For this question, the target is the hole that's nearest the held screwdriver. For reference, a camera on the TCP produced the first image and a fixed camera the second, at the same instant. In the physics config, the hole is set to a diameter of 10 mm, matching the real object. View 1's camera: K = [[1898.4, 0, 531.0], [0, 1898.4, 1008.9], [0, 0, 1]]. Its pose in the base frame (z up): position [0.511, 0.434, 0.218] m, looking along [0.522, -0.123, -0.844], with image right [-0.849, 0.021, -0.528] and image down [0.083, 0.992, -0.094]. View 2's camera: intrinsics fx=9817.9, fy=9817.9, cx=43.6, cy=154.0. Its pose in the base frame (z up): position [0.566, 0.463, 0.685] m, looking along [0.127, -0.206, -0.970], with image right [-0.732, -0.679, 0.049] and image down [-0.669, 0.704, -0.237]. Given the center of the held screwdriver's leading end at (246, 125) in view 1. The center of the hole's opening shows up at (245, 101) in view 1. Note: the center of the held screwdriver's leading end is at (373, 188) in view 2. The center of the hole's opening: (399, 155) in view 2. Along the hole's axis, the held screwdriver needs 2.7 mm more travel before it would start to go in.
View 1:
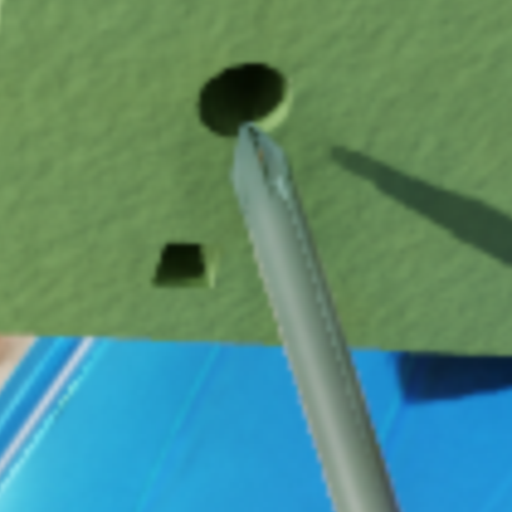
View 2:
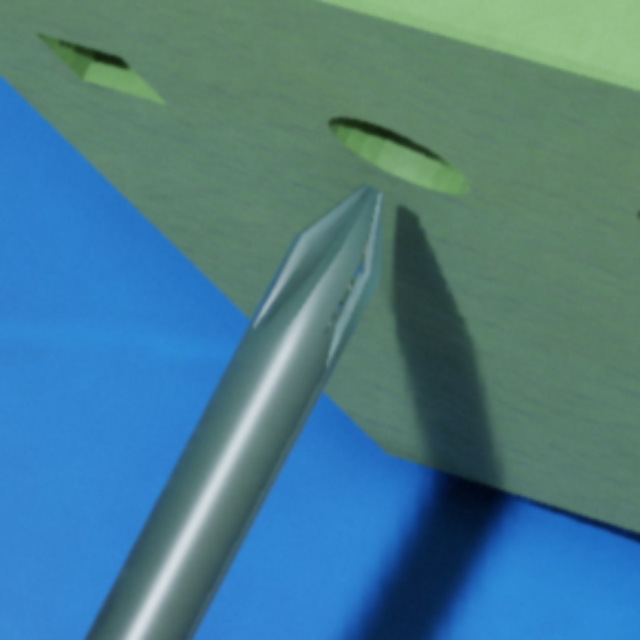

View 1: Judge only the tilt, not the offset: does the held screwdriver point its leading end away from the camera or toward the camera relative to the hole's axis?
Toward
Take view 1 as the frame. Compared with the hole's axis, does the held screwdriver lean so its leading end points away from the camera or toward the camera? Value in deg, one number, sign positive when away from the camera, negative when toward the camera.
-6
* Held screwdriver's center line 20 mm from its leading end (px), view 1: (301, 297)
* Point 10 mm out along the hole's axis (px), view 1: (268, 180)
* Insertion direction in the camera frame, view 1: [-0.27, -0.92, 0.27]
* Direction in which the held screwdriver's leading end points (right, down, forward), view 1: [-0.30, -0.94, 0.18]
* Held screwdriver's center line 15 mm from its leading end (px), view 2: (265, 396)
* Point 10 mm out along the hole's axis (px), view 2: (332, 292)
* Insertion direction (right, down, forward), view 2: [0.43, -0.87, 0.23]
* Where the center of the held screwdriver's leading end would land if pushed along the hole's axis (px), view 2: (391, 151)
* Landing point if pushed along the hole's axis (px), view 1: (240, 104)
